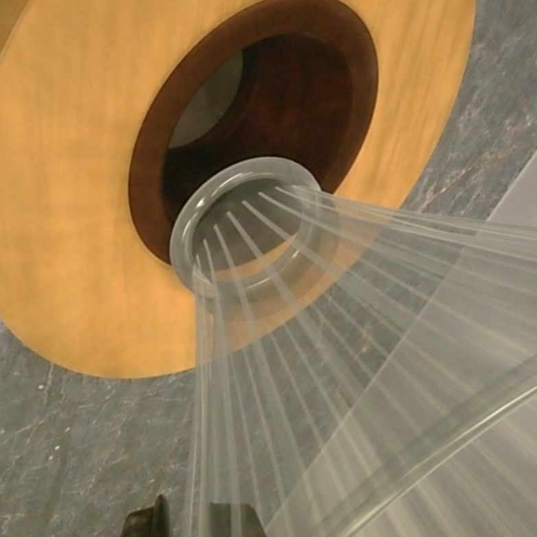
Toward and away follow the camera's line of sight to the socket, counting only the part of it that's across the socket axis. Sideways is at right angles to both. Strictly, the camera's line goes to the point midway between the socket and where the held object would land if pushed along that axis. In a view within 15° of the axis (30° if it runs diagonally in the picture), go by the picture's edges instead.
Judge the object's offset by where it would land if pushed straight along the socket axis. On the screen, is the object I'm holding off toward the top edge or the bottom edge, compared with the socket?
bottom

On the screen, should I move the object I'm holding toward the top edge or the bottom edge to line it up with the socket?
top

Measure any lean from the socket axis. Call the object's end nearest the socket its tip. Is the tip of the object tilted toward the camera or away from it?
away

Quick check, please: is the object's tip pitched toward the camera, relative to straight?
No

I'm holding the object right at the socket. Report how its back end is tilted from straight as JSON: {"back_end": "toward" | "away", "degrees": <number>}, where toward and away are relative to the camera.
{"back_end": "toward", "degrees": 9}

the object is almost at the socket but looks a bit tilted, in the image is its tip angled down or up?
its tip is angled up.

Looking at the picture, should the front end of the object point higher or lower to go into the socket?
lower
